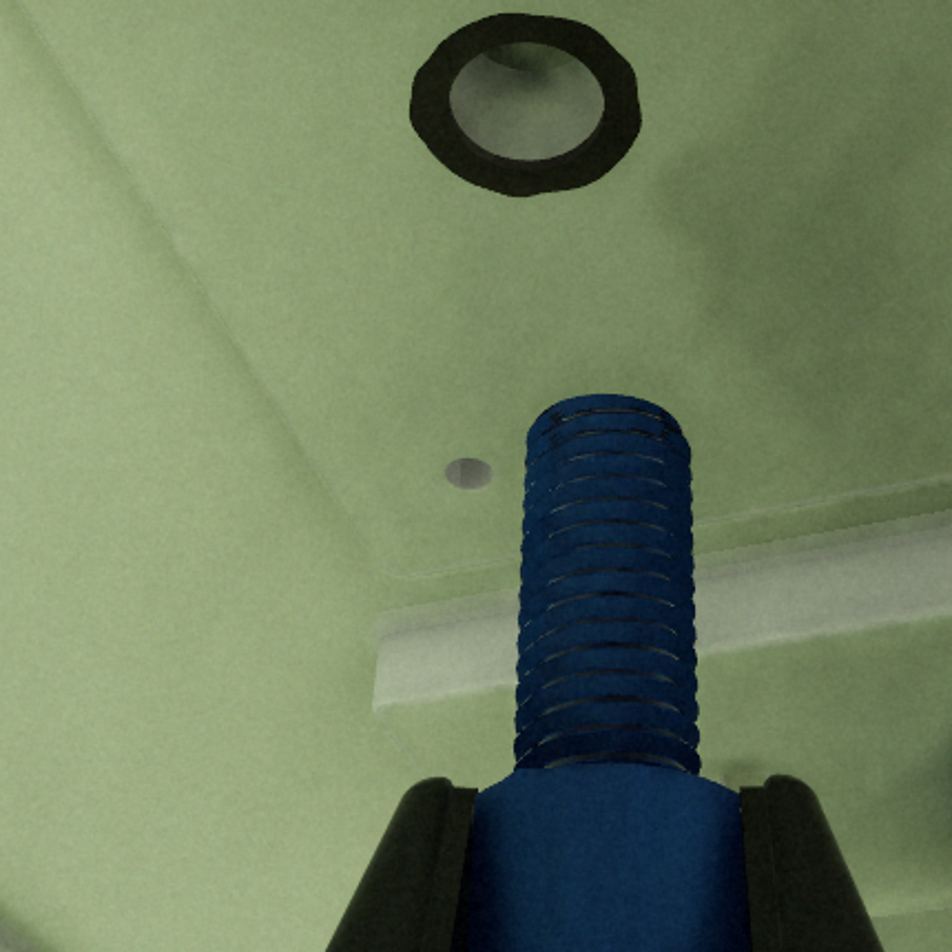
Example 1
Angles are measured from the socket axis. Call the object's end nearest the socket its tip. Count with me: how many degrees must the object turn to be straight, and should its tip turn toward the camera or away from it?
6 degrees, away from the camera.

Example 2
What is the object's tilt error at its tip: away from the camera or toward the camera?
The tip is off by 6° toward the camera.

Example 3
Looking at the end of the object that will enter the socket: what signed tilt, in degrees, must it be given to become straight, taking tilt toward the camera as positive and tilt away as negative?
-6°

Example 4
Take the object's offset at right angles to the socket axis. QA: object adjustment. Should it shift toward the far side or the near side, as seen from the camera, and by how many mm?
Near side, 5.6 mm

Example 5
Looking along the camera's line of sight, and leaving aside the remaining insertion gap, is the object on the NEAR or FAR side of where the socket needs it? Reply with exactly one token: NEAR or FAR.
FAR

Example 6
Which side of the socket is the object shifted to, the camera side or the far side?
The far side, 5.6 mm.

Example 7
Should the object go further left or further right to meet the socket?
left

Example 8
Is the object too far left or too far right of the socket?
right
